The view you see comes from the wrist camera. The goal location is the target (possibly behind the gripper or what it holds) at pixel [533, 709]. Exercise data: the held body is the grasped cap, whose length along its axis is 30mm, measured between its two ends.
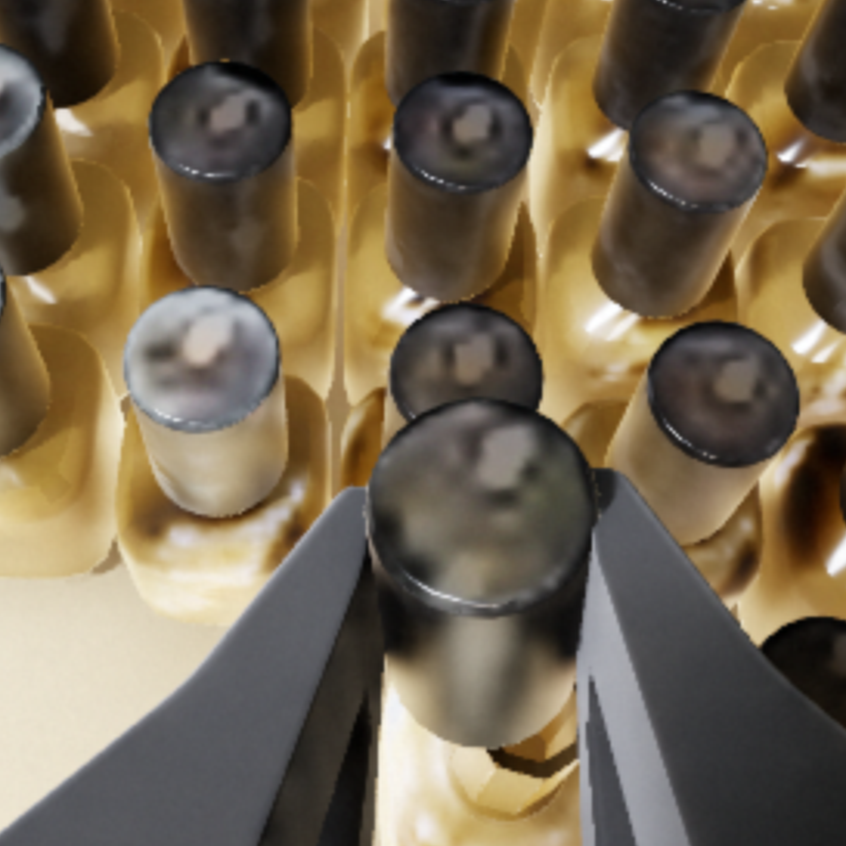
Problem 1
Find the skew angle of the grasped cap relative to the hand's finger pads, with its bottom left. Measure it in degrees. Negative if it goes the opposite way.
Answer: 0
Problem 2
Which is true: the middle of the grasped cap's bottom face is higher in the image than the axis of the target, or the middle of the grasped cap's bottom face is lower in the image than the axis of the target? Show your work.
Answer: Bottom at (482, 653), target at (533, 709)
Gap along the axis ≈ 16.3 mm
Pushed straight on, it lands at (467, 690)
Its miss has a component of 18.2 px toward the top of the picture
Scale that way ≈ 11.55 px/mm
Offset = 18.2 / 11.55 = 1.6 mm
Final answer: higher
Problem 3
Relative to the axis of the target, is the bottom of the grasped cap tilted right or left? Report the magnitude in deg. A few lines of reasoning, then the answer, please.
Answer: Bottom at (482, 653)
20 mm back along its center line: (482, 554)
If it were straight, that would be at (507, 592)
The difference has a component of 24.2 px left
At about 14.04 px/mm, that's 24.2 / 14.04 = 1.7 mm
Its rear end leans asin(1.7 / 20) = 5° that way, so its bottom points right
Final answer: 5° right
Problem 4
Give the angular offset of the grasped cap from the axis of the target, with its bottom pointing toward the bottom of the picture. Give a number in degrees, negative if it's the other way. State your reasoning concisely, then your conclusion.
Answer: Bottom at (482, 653)
20 mm back along its center line: (482, 554)
If it were straight, that would be at (507, 592)
The difference has a component of 38.5 px toward the top of the picture
At about 14.23 px/mm, that's 38.5 / 14.23 = 2.7 mm
Its rear end leans asin(2.7 / 20) = 8° that way, so its bottom points toward the bottom of the picture
Final answer: +8
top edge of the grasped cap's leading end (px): (481, 560)
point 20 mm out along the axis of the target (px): (563, 664)
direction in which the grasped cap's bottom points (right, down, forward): [0.02, 0.62, 0.78]
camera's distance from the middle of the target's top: 14.5 cm
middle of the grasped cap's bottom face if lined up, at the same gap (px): (557, 674)
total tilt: 9°
